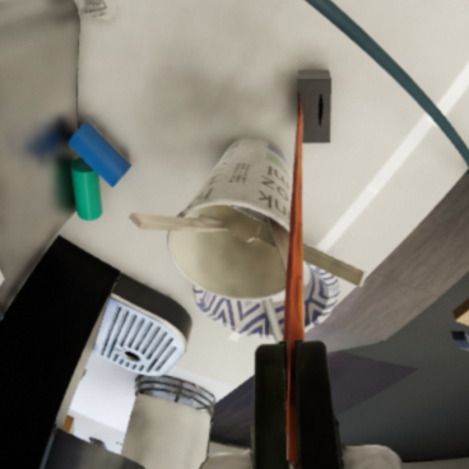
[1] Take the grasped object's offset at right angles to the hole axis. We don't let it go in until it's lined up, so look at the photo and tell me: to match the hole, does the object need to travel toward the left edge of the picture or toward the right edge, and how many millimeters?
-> Toward the right edge, 15.0 mm

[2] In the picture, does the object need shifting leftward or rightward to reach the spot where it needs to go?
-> It needs shifting rightward.

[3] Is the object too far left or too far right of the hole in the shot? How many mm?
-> Left, 15.0 mm

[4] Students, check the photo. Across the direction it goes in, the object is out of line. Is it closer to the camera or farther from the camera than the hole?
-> Closer

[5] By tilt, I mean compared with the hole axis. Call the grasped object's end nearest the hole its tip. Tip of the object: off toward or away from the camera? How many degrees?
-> Away, 2°

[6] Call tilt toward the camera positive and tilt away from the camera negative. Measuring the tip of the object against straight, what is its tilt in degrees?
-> -2°
